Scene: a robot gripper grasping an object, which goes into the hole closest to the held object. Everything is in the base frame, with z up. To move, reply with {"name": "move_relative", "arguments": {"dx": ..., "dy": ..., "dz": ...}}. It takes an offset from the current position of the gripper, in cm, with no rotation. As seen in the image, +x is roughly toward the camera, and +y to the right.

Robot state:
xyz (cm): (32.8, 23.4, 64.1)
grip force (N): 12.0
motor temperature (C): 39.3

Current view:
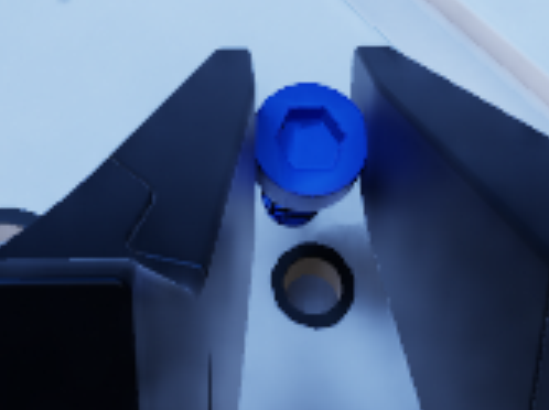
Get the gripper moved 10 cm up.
{"name": "move_relative", "arguments": {"dx": 0.0, "dy": 0.0, "dz": 10.0}}
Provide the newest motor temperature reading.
39.3 C
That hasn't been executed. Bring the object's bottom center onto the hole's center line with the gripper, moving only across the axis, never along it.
{"name": "move_relative", "arguments": {"dx": 0.5, "dy": 0.3, "dz": 0.0}}
